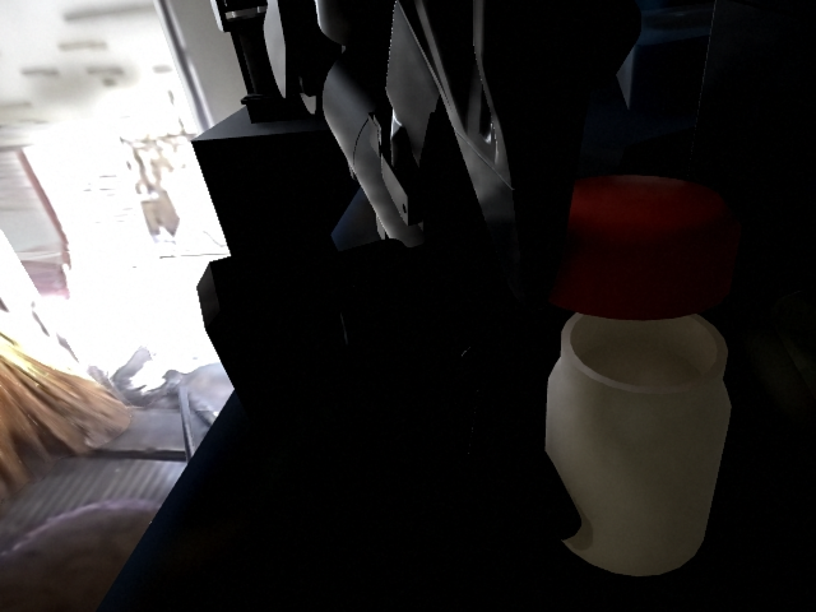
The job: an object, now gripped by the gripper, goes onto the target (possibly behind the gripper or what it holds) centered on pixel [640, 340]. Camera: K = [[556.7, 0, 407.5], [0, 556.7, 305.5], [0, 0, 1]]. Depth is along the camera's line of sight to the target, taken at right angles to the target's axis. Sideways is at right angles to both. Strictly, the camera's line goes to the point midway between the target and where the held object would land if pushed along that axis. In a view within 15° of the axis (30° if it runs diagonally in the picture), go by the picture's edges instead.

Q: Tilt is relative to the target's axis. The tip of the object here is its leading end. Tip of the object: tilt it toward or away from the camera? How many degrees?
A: Away, 7°
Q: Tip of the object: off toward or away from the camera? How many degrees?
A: Toward, 7°
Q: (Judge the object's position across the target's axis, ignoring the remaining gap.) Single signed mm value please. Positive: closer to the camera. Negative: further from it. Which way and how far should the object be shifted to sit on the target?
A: 5.1
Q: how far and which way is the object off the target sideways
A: 5.4 mm left
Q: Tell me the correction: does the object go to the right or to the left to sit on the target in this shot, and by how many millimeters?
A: To the right, 5.4 millimeters
